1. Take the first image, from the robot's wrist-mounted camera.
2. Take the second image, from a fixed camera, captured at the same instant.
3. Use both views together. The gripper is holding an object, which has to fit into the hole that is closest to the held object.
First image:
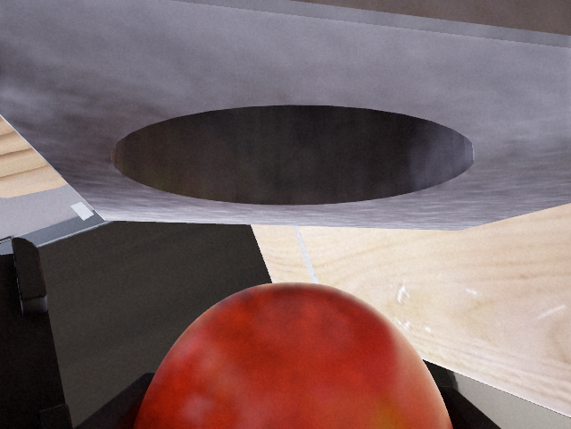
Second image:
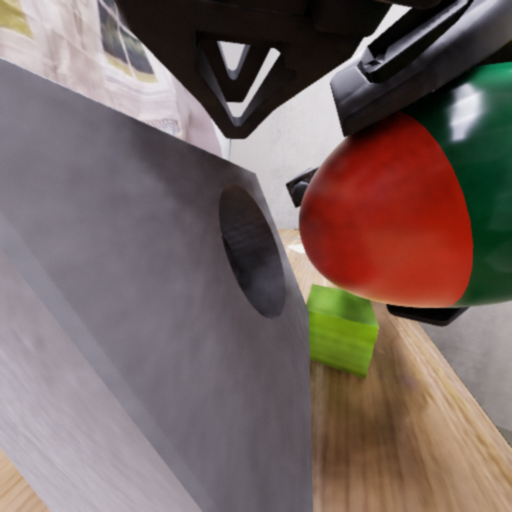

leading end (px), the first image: [292, 281]
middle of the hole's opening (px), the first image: [292, 172]
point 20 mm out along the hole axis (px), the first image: [292, 281]
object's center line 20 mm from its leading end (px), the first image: [292, 388]
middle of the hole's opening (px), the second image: [261, 249]
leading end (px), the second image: [302, 244]
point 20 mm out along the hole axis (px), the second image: [302, 235]
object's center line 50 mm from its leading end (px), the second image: [477, 187]
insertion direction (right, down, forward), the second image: [-0.88, 0.29, 0.37]
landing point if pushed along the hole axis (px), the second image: [258, 258]
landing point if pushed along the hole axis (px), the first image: [292, 183]

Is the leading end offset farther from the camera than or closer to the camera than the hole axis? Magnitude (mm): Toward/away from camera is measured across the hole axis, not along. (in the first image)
farther, 9 mm

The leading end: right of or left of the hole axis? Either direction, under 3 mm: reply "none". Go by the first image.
none

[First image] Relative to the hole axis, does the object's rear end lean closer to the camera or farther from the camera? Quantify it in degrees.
0°
